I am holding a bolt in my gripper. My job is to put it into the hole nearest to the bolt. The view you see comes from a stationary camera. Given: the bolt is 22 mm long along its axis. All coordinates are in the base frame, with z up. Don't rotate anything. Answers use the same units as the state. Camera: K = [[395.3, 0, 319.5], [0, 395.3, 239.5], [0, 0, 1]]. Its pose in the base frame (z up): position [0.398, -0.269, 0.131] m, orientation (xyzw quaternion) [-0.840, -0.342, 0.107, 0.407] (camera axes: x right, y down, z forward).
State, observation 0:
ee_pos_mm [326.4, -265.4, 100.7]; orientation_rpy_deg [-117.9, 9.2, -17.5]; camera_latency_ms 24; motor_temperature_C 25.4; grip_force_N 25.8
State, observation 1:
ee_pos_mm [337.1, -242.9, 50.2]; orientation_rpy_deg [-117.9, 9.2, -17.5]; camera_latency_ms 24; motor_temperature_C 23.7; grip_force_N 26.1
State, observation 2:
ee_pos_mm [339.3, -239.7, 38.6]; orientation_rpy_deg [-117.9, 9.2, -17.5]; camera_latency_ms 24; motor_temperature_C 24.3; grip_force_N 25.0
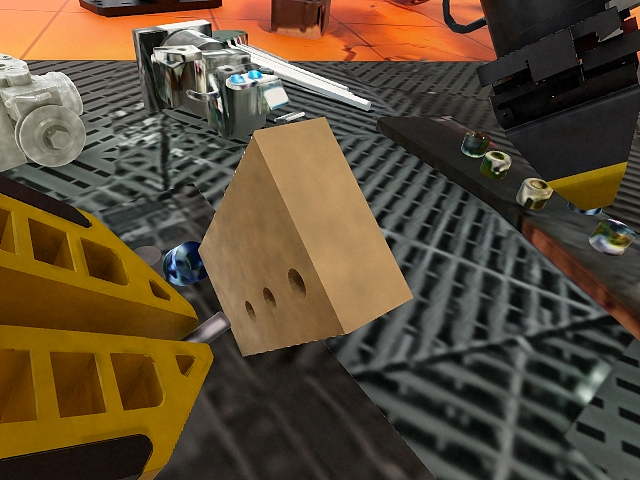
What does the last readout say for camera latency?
24 ms
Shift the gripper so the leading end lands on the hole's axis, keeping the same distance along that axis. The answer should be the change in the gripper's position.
[-1.4, 0.3, -2.1]
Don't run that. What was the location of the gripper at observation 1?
[337.1, -242.9, 50.2]
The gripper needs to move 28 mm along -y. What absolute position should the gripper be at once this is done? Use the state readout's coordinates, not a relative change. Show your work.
Now at [339.3, -239.7, 38.6]
Move by [0.0, -28.0, 0.0]
x: 339.3 + 0.0 = 339.3
y: -239.7 - 28.0 = -267.7
z: 38.6 + 0.0 = 38.6
Answer: [339.3, -267.7, 38.6]
